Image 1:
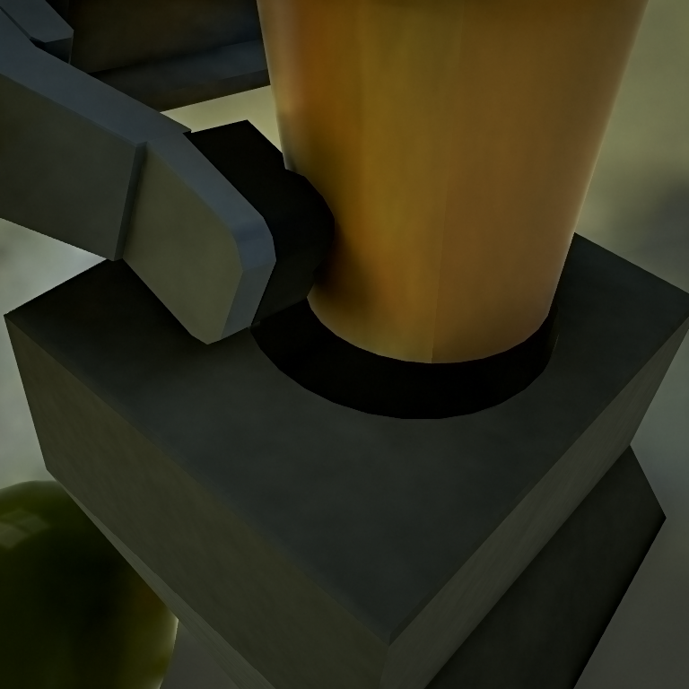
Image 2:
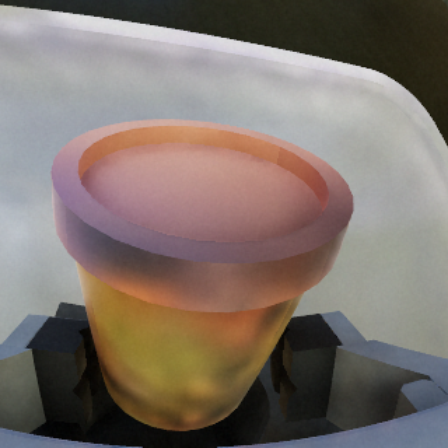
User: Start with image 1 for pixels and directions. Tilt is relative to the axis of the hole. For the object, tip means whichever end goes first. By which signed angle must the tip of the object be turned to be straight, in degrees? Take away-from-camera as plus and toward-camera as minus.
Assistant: +5°
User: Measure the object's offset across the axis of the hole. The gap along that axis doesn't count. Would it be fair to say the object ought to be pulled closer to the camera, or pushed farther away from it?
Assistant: pushed
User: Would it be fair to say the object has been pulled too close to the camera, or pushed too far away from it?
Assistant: pulled
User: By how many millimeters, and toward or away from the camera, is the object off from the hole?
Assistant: 2.6 mm toward the camera.
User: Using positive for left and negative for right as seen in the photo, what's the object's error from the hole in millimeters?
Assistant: -3.3 mm
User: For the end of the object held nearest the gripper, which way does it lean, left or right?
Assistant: left
